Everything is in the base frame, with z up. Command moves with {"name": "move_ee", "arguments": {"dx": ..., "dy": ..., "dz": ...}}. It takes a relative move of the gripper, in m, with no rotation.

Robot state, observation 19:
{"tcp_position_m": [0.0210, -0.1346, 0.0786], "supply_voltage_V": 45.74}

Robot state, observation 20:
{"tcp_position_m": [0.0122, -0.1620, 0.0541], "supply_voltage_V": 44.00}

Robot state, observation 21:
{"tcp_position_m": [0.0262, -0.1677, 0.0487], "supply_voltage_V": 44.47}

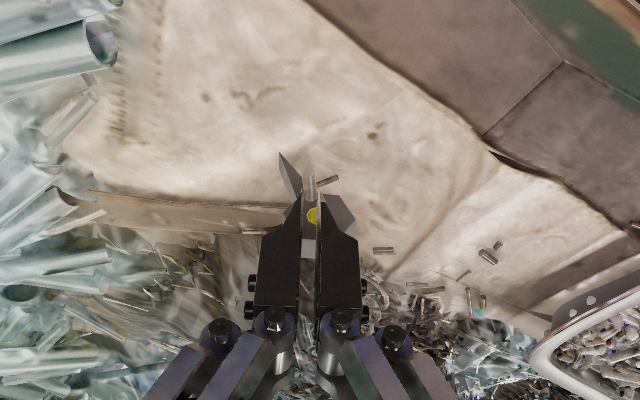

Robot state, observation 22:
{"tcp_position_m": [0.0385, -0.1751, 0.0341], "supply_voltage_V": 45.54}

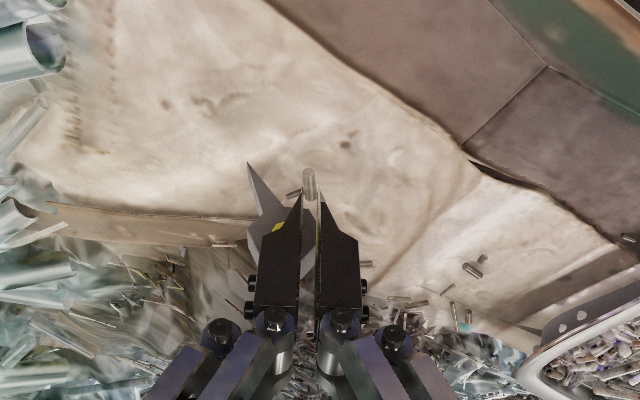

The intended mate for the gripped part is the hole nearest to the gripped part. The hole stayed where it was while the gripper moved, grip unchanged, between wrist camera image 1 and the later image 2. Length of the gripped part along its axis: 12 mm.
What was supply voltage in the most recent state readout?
45.54 V

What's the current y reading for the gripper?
-0.1751

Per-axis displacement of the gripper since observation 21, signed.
[0.0123, -0.0074, -0.0146]

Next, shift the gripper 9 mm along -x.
{"name": "move_ee", "arguments": {"dx": -0.0090, "dy": 0.0000, "dz": 0.0000}}
